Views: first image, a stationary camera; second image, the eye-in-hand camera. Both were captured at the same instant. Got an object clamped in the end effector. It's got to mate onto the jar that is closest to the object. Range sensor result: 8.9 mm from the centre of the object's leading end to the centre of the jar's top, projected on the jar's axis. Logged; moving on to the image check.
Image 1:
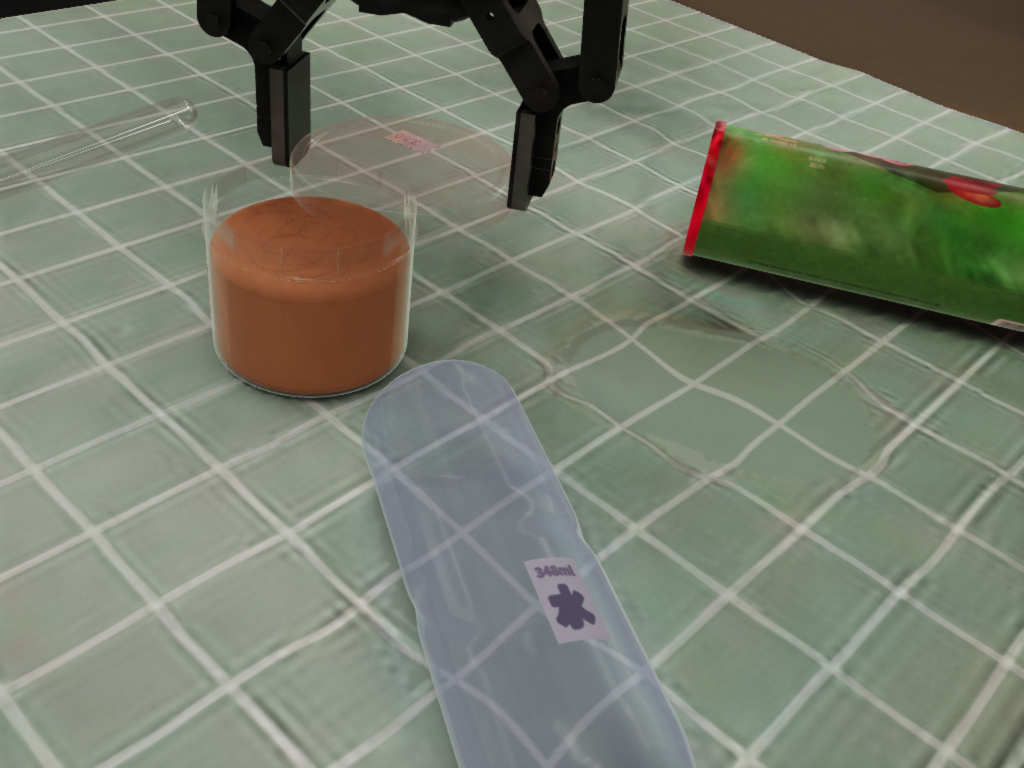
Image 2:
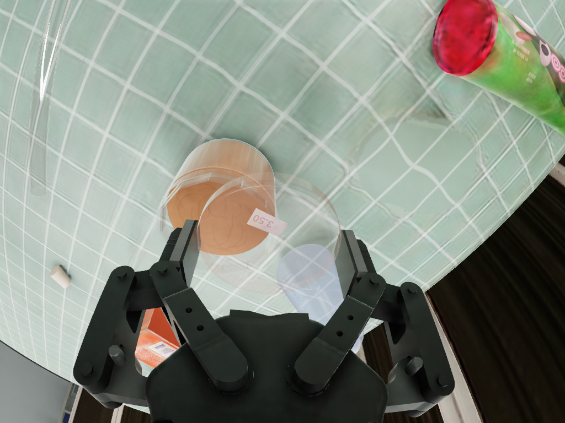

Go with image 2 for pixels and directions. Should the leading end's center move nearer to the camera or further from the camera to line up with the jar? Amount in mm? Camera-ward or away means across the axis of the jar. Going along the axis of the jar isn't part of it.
further, 9.5 mm

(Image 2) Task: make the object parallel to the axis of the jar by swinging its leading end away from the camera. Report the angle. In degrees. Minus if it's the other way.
-0.3

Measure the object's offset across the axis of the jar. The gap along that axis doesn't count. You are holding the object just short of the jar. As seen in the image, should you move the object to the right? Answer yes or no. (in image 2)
No

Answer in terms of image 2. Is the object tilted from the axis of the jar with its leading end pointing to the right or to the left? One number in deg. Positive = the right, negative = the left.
1.0

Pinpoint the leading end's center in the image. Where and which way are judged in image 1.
(404, 186)

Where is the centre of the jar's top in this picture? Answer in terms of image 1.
(312, 198)

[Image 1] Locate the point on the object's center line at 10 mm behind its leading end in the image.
(405, 161)

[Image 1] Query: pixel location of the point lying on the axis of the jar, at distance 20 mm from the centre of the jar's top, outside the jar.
(312, 149)

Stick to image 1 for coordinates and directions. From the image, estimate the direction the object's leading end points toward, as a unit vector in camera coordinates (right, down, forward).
[-0.10, 0.79, 0.60]

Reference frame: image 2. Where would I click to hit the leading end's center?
(269, 235)

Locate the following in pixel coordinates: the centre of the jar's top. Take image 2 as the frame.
(215, 232)

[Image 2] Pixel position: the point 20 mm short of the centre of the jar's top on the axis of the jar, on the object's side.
(210, 253)

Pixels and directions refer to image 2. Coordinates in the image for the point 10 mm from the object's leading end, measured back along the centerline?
(268, 246)

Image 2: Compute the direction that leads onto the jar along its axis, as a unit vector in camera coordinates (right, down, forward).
[-0.04, -0.55, 0.83]

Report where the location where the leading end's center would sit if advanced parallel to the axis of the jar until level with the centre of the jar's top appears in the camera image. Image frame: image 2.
(268, 226)

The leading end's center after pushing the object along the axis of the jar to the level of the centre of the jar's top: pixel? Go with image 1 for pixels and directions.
(403, 208)

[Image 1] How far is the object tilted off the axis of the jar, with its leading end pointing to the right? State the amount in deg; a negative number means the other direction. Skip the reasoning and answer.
0.9
